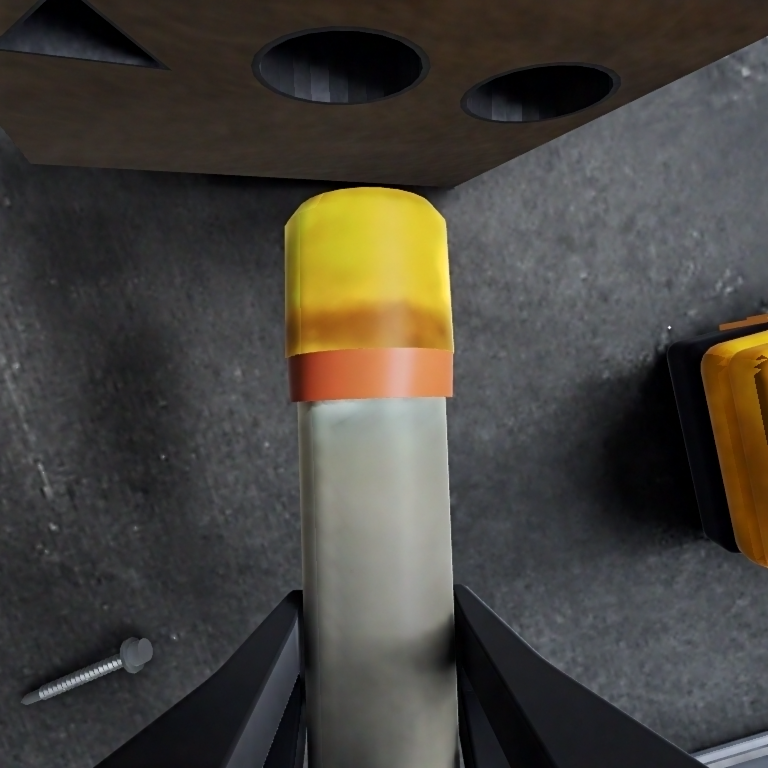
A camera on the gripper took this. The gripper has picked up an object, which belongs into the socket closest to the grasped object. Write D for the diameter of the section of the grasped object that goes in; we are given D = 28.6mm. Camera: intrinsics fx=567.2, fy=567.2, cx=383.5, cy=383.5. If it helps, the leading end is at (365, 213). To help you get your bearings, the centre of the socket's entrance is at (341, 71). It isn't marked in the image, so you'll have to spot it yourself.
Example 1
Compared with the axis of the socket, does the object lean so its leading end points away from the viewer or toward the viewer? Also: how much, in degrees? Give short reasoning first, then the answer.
Leading end at (365, 213)
50 mm back along its center line: (375, 498)
If it were straight, that would be at (375, 488)
The difference has a component of 12.9 px toward the viewer
At about 1.68 px/mm, that's 12.9 / 1.68 = 7.7 mm
Its tail end leans asin(7.7 / 50) = 9° that way, so its leading end points away from the viewer
So: away, 9°

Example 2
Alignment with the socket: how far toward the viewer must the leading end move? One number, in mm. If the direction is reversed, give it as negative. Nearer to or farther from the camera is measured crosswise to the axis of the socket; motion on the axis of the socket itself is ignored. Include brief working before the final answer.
Leading end at (365, 213), socket at (341, 71)
Gap along the axis ≈ 26.5 mm
Pushed straight in, it lands at (359, 54)
Its miss has a component of 16.5 px toward the viewer
Scale that way ≈ 2.55 px/mm
Offset = 16.5 / 2.55 = 6.5 mm
So: -6.5

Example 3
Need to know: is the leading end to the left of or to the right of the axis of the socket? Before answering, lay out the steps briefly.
Leading end at (365, 213), socket at (341, 71)
Gap along the axis ≈ 26.5 mm
Pushed straight in, it lands at (359, 54)
Its miss has a component of 17.9 px to the right
Scale that way ≈ 5.65 px/mm
Offset = 17.9 / 5.65 = 3.2 mm
So: right
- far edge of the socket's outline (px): (344, 102)
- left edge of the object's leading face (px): (291, 214)
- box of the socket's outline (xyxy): [259, 30, 422, 102]
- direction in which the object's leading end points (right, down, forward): [-0.04, -1.00, 0.04]
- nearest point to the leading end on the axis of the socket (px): (348, 220)
